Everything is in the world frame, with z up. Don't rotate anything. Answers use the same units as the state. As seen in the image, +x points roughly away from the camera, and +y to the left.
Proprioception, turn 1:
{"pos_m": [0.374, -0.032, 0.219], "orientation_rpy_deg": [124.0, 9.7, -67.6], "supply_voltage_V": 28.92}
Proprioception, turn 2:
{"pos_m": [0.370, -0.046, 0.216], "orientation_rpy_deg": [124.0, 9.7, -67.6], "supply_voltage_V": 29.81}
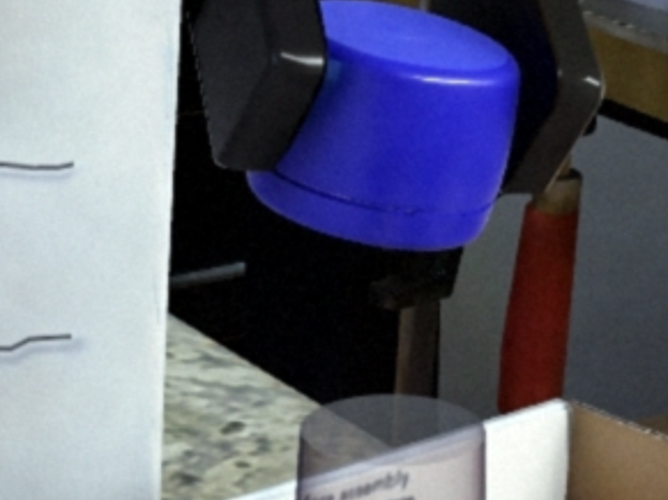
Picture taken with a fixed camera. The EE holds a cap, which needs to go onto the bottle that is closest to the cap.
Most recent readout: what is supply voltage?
29.81 V
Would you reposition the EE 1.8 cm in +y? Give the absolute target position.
[0.370, -0.028, 0.216]
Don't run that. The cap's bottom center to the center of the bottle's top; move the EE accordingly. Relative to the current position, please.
[-0.002, -0.004, -0.028]
